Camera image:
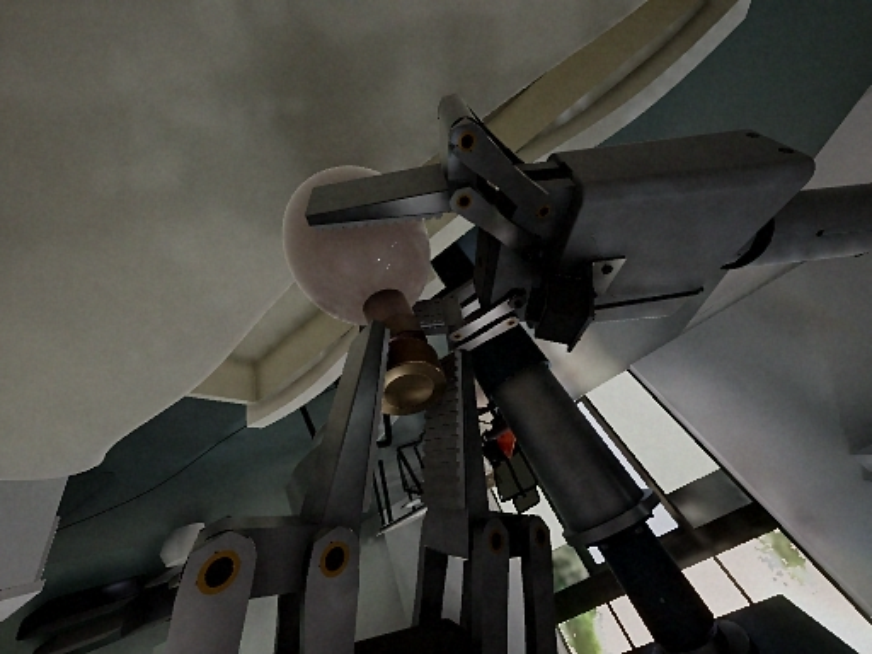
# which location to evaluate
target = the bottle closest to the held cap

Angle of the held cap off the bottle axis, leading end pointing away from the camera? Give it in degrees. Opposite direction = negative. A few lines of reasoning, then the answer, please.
Leading end at (403, 365)
10 mm back along its center line: (407, 382)
If it were straight, that would be at (411, 385)
The difference has a component of 3.2 px closer to the camera
At about 1.12 px/mm, that's 3.2 / 1.12 = 2.9 mm
Its rear end leans asin(2.9 / 10) = 17° that way, so its leading end points farther from the camera
Final answer: 17
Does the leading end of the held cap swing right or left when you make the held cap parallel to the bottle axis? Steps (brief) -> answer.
Leading end at (403, 365)
10 mm back along its center line: (407, 382)
If it were straight, that would be at (411, 385)
The difference has a component of 3.0 px left
At about 2.61 px/mm, that's 3.0 / 2.61 = 1.1 mm
Its rear end leans asin(1.1 / 10) = 6° that way, so its leading end points right
Final answer: Left
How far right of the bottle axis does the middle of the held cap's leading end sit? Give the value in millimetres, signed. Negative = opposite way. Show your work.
Leading end at (403, 365), bottle at (403, 347)
Gap along the axis ≈ 9.3 mm
Pushed straight on, it lands at (396, 347)
Its miss has a component of 6.5 px left
Scale that way ≈ 2.32 px/mm
Offset = 6.5 / 2.32 = 2.8 mm
Final answer: -2.8
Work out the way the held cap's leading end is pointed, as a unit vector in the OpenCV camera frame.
[-0.24, -0.58, 0.78]
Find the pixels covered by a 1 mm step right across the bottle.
2.3
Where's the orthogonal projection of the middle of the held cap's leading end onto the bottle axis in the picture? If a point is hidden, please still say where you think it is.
(410, 364)
